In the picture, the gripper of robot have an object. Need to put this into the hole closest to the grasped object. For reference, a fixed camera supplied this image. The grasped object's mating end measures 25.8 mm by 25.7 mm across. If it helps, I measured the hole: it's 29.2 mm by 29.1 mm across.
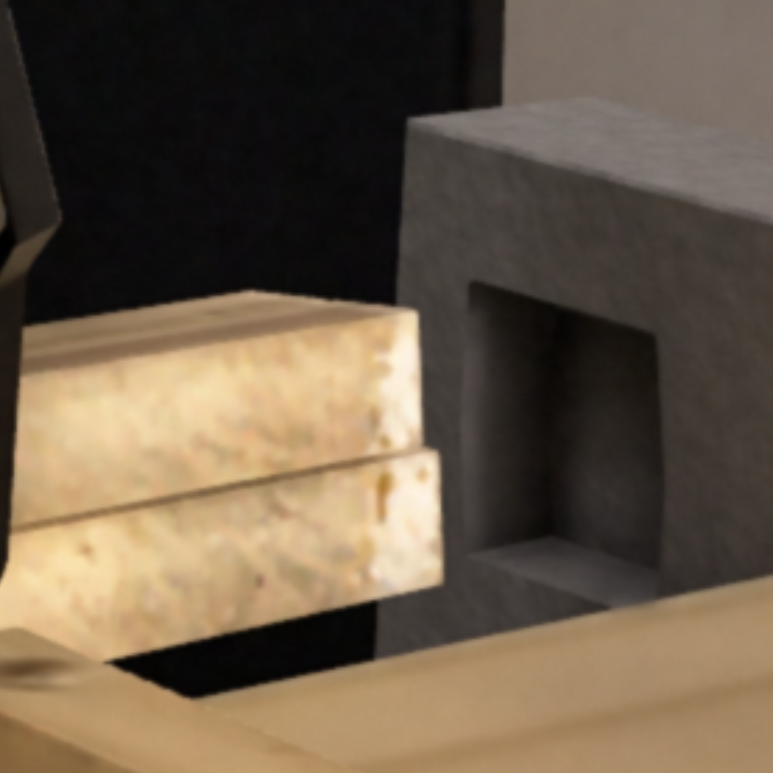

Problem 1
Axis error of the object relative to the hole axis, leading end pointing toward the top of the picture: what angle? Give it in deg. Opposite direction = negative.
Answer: 0

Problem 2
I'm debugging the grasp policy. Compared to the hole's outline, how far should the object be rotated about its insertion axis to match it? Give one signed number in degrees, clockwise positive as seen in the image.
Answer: 8°

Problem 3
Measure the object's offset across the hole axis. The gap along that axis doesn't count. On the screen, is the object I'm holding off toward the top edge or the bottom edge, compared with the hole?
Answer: top

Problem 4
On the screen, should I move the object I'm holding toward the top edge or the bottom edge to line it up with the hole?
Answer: bottom

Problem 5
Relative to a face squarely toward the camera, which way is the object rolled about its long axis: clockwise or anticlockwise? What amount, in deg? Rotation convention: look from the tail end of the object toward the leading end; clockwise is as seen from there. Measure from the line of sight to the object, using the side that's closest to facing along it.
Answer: Clockwise, 13°

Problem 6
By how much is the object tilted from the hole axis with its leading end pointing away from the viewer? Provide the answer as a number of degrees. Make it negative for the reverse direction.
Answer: 0

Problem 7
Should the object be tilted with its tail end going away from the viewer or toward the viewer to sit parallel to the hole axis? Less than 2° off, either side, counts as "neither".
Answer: neither

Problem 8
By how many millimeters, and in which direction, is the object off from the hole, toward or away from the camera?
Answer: 5.1 mm toward the camera

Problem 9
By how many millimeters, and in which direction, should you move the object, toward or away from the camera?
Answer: 5.1 mm away from the camera

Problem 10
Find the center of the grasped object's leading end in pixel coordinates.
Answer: (349, 434)

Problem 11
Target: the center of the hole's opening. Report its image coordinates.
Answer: (561, 448)

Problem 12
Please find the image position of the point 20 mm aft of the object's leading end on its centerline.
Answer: (190, 464)

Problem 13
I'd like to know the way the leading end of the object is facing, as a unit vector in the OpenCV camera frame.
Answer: [0.65, -0.15, 0.74]

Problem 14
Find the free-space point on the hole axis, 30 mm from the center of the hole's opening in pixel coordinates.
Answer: (344, 492)

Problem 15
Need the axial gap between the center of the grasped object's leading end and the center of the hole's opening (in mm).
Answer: 32.5 mm

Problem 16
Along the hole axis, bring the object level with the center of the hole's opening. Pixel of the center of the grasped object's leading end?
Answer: (585, 389)
